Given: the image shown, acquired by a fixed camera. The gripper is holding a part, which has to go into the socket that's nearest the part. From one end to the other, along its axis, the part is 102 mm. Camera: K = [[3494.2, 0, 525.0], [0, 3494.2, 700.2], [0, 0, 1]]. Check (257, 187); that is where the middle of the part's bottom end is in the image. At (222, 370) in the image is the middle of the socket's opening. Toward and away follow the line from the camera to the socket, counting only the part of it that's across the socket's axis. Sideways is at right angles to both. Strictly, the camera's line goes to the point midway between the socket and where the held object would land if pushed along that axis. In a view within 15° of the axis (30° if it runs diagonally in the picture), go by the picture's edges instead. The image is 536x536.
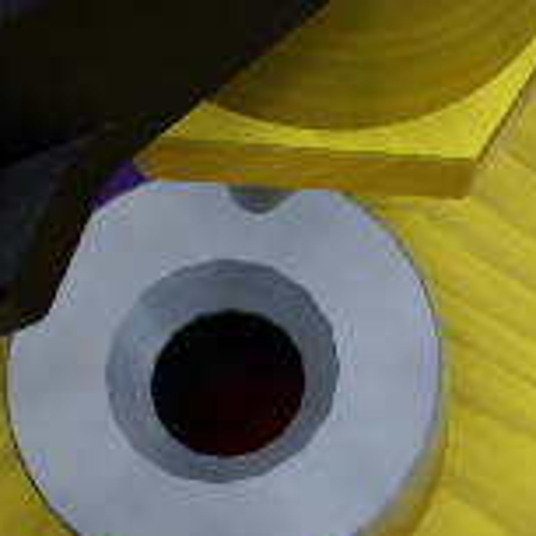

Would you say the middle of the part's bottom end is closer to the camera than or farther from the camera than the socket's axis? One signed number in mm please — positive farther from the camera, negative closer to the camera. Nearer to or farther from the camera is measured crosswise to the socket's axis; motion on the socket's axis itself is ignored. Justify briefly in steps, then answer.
Bottom at (257, 187), socket at (222, 370)
Gap along the axis ≈ 15.5 mm
Pushed straight in, it lands at (289, 272)
Its miss has a component of 64.4 px farther from the camera
Scale that way ≈ 13.85 px/mm
Offset = 64.4 / 13.85 = 4.6 mm
Final answer: 4.6
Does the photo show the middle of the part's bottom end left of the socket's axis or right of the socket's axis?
Right
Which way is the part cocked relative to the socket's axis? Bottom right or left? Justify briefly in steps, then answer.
Bottom at (257, 187)
20 mm back along its center line: (287, 46)
If it were straight, that would be at (208, 59)
The difference has a component of 77.7 px right
At about 17.16 px/mm, that's 77.7 / 17.16 = 4.5 mm
Its upper end leans asin(4.5 / 20) = 13° that way, so its bottom points left
Final answer: Left
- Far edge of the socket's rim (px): (182, 276)
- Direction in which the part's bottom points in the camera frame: [-0.16, 0.27, 0.95]
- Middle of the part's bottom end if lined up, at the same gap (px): (185, 291)
